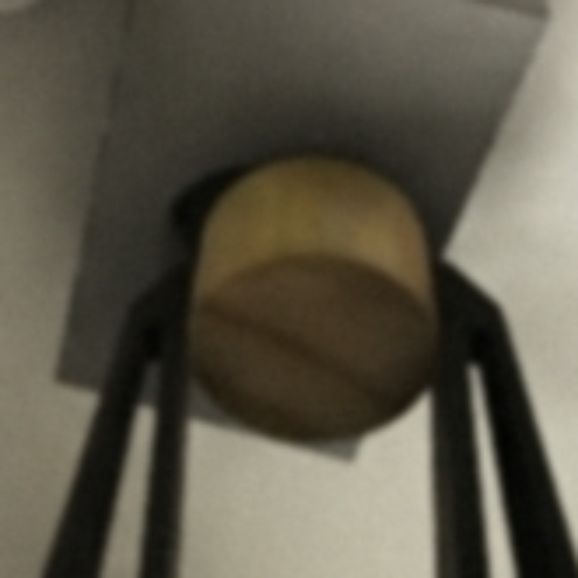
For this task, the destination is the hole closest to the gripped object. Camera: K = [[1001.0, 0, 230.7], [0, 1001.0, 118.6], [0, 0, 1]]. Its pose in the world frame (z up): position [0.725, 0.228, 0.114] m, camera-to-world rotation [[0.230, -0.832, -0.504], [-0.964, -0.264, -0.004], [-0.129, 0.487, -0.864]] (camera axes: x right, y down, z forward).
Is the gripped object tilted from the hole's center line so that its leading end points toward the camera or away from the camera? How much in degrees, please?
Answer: 0 degrees
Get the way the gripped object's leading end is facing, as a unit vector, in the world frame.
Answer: [-0.01, 0.06, -1.00]
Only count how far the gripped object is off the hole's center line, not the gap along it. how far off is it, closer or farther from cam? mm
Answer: closer, 6.8 mm
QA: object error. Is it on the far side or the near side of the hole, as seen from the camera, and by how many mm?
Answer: Near side, 6.8 mm
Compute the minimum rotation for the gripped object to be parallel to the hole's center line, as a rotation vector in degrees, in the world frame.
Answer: [-3, 0, 0]
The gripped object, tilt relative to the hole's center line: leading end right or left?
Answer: left
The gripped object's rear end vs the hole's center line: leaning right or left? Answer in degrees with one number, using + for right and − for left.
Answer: 3
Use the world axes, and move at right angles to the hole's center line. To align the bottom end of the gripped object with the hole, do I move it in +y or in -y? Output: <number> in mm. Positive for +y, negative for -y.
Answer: 5.2
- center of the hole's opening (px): [267, 260]
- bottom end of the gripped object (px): [312, 250]
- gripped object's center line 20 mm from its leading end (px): [312, 347]
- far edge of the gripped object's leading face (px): [300, 333]
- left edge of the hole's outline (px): [155, 244]
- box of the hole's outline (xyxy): [156, 163, 382, 347]
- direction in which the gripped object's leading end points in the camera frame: [0.07, -0.50, 0.87]
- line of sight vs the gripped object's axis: 37 degrees
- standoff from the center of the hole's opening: 4.9 mm
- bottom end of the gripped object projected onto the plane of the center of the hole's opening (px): [314, 230]
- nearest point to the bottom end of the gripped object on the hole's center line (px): [264, 281]
